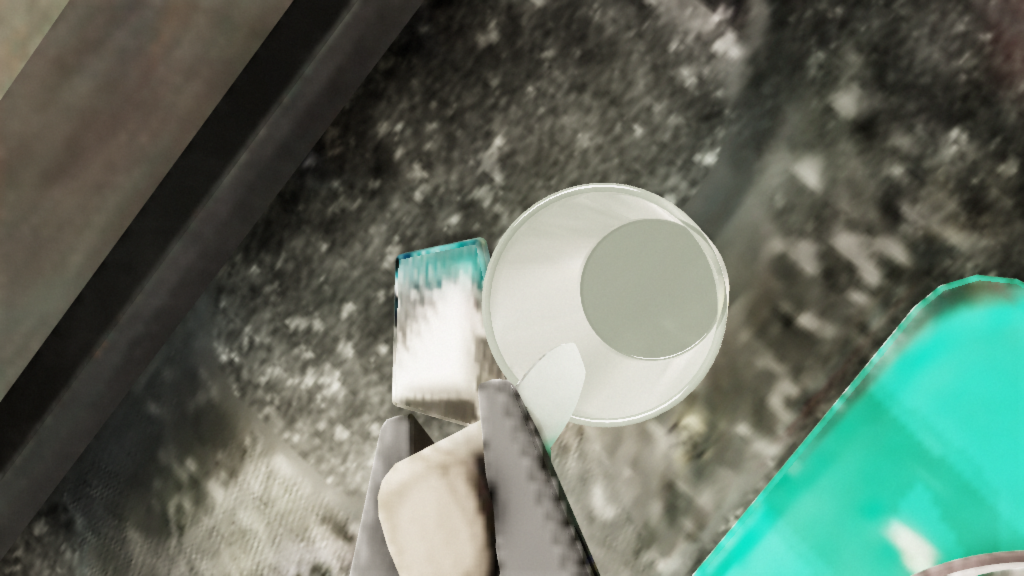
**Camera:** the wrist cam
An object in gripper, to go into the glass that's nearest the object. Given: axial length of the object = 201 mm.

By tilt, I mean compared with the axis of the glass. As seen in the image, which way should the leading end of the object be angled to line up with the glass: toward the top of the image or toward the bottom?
top
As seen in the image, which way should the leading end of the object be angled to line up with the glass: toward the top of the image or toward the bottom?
top
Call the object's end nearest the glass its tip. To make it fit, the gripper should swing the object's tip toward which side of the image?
Right
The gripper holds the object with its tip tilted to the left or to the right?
The tip is tilted to the left.
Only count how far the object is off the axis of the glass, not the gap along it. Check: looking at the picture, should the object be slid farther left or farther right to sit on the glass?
Farther right
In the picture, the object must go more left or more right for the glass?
More right
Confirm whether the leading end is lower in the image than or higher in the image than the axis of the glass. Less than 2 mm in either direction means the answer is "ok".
lower
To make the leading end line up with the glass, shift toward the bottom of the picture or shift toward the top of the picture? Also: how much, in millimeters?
up, 14.3 mm
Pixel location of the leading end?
(578,358)
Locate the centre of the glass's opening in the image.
(600,305)
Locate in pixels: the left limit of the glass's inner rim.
(489,304)
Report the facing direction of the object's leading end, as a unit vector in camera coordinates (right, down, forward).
[0.13, 0.01, 0.99]
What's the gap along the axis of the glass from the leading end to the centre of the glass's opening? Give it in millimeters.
Can't tell exactly from nearly end-on: probably 0 to 23 mm. A side view would settle it.
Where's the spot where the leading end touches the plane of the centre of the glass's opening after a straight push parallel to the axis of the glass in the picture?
(580,358)
